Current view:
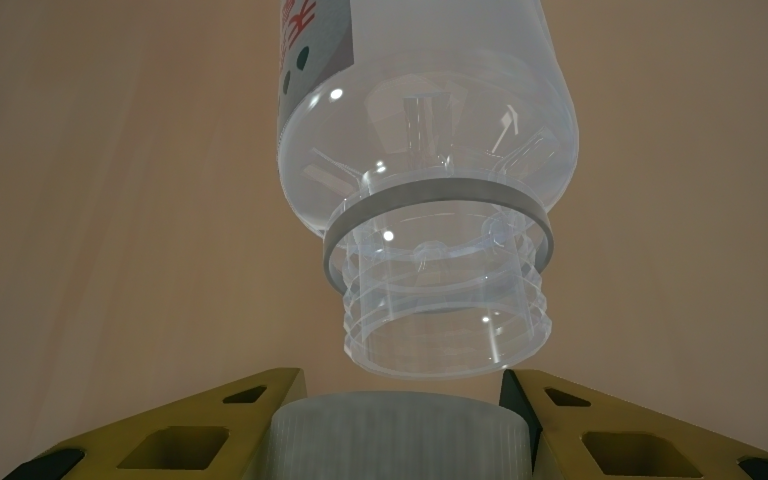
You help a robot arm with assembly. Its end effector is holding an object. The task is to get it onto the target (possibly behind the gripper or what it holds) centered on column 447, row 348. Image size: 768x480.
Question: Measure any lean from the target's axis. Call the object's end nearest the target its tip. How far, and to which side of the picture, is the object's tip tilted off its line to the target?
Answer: 5° to the right
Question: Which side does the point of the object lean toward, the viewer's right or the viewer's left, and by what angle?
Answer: The viewer's right, 5°
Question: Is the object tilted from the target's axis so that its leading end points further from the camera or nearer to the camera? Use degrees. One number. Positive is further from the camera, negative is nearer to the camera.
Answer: -1
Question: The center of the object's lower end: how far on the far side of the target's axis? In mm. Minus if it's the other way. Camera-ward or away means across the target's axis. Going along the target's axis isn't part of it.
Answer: 5.0
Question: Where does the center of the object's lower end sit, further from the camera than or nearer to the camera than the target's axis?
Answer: Further
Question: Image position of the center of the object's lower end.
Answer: [399, 427]
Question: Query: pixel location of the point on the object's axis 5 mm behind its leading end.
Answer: [398, 466]
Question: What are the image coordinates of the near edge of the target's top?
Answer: [448, 302]
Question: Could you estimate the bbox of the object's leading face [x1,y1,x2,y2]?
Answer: [272, 390, 528, 453]
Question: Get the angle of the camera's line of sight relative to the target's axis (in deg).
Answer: 69
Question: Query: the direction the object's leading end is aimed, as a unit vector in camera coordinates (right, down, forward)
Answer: [0.04, -0.85, 0.52]
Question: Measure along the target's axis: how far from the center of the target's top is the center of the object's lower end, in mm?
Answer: 9.0 mm
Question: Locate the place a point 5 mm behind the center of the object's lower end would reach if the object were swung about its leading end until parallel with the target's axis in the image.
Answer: [401, 465]
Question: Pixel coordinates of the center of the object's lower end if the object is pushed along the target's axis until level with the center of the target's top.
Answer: [395, 364]
